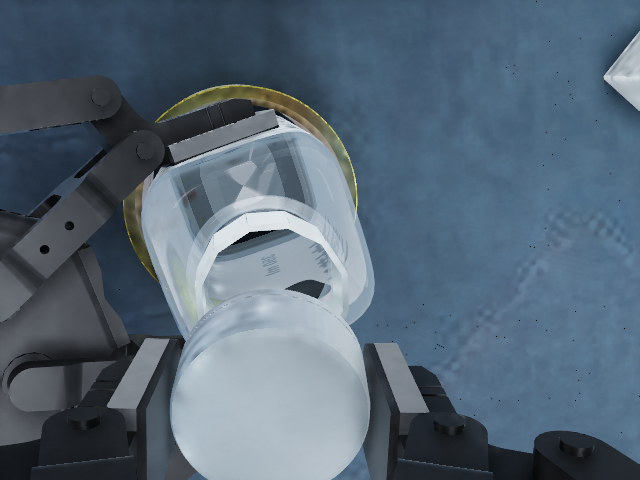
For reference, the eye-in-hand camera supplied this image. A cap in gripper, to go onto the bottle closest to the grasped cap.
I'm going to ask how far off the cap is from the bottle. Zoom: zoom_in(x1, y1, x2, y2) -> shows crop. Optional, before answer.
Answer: zoom_in(70, 100, 450, 480)
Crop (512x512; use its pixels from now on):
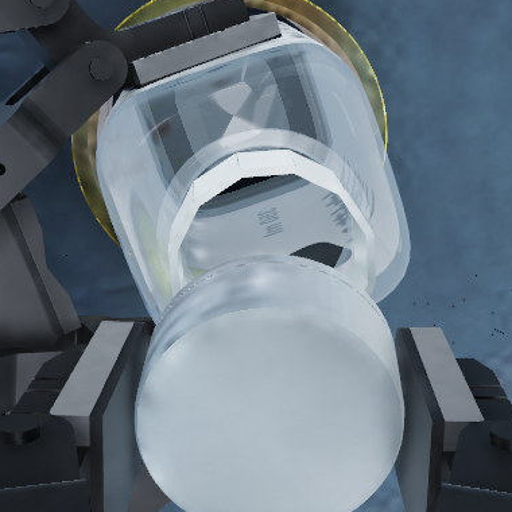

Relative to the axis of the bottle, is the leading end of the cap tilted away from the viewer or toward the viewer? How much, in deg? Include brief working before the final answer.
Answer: Leading end at x=272, y=367
10 mm back along its center line: x=271, y=399
If it were straight, that would be at x=277, y=392
The difference has a component of 5.2 px away from the viewer
At about 5.98 px/mm, that's 5.2 / 5.98 = 0.9 mm
Its back end leans asin(0.9 / 10) = 5° that way, so its leading end points toward the viewer
So: Toward, 5 deg

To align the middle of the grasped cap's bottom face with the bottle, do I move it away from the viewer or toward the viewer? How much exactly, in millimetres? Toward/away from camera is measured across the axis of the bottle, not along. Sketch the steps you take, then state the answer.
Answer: Leading end at x=272, y=367, bottle at x=274, y=267
Gap along the axis ≈ 4.5 mm
Pushed straight on, it lands at x=270, y=356
Its miss has a component of 86.0 px away from the viewer
Scale that way ≈ 5.65 px/mm
Offset = 86.0 / 5.65 = 15.2 mm
So: Toward, 15.2 mm
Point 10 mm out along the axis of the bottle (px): x=279, y=286
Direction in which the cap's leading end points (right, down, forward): [-0.04, -0.32, 0.95]
